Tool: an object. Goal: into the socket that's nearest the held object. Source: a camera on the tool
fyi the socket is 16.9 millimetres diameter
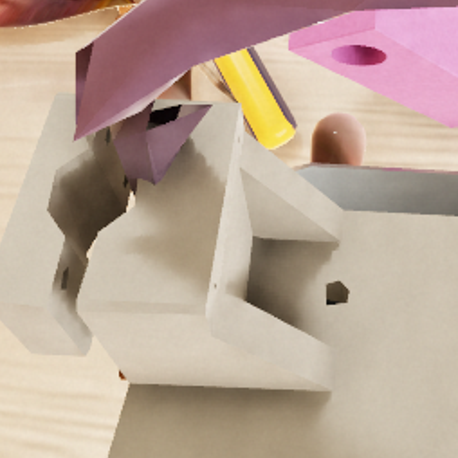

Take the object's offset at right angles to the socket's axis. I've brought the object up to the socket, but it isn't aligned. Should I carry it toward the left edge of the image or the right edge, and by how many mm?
The right edge, 4 mm

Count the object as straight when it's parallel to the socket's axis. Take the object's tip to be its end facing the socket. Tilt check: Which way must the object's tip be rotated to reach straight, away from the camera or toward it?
The tip must be rotated 7° toward the camera.

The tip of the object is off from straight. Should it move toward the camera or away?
toward

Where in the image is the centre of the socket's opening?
[358, 55]

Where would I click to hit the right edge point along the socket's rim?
[387, 57]

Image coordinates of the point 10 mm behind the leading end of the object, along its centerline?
[338, 147]

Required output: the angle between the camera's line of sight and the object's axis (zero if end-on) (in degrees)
67

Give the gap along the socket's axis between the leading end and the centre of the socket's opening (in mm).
18

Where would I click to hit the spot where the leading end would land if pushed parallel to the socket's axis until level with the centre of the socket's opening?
[344, 54]
